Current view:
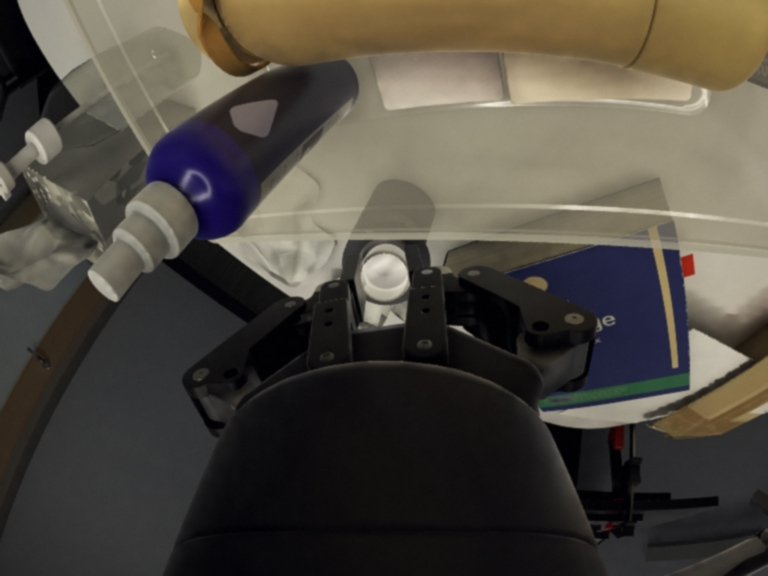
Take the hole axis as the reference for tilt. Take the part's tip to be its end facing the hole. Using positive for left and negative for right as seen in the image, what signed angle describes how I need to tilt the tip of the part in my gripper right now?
2°
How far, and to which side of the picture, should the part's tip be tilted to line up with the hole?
2° to the left
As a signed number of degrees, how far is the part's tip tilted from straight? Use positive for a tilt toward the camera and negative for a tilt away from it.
-10°
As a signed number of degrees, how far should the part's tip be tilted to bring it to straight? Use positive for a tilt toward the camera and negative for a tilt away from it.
+10°
